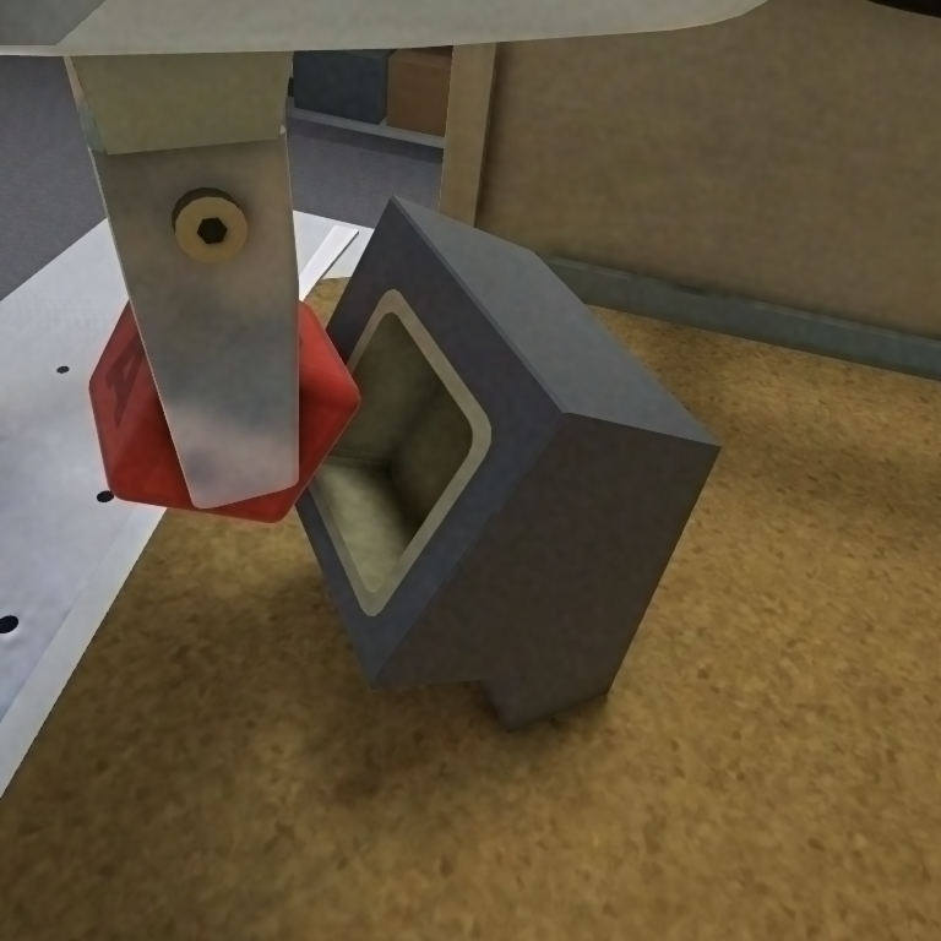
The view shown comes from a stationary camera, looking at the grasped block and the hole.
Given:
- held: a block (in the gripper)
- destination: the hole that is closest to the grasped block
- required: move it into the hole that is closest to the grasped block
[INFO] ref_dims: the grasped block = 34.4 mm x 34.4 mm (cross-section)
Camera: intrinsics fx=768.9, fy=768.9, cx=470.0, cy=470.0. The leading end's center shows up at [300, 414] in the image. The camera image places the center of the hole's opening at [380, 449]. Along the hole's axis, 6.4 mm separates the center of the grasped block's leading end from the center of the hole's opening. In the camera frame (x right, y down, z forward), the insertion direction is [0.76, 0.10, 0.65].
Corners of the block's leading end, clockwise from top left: [315, 305], [370, 400], [284, 528], [243, 425]
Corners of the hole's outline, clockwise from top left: [389, 303], [479, 437], [371, 601], [306, 458]
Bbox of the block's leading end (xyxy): [243, 305, 370, 528]
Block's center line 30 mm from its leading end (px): [153, 373]
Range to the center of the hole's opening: 14.5 cm
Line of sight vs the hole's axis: 57°
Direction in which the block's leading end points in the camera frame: [0.71, 0.19, 0.68]
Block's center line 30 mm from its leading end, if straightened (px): [147, 388]
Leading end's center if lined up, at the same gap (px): [351, 445]
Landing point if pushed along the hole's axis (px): [327, 418]

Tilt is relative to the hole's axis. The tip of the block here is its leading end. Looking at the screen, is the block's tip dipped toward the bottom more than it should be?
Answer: Yes

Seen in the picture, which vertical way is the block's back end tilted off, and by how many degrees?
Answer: Up, 5°

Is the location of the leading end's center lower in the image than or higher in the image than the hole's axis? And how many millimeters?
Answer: Higher, 4.3 mm

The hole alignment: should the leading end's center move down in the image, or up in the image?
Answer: Down

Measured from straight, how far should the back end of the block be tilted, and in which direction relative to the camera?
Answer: 3°, away from the camera

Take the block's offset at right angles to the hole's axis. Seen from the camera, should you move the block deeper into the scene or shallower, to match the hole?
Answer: Shallower
